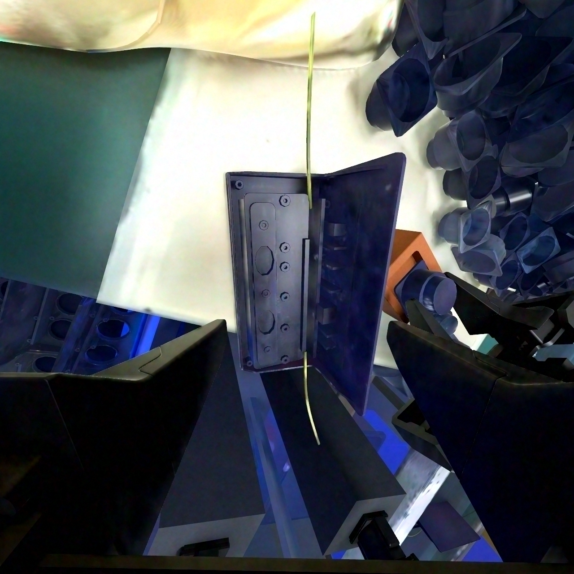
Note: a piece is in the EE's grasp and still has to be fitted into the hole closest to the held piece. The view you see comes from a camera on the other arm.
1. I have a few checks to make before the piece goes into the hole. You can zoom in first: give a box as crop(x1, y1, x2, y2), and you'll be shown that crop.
crop(340, 220, 480, 360)
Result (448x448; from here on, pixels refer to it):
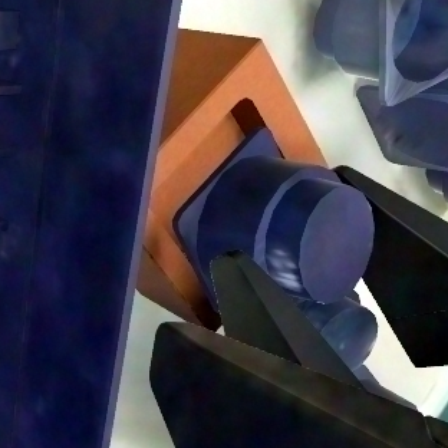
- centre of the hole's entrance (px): (226, 193)
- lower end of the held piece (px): (238, 222)
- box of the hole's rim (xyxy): [144, 92, 300, 285]
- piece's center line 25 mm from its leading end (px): (322, 242)
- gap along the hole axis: 6.0 mm
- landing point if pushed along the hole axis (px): (222, 215)
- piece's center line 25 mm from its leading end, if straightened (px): (314, 252)
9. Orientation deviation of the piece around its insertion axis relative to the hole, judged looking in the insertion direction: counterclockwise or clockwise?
clockwise
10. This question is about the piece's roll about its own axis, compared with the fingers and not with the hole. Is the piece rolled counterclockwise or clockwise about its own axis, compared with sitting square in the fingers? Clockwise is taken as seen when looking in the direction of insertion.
counterclockwise
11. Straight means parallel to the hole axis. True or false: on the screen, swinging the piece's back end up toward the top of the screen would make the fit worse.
True
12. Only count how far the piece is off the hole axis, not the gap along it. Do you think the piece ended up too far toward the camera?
No
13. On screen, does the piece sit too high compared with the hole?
No
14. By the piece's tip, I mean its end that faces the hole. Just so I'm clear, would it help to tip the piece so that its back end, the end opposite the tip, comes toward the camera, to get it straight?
Yes
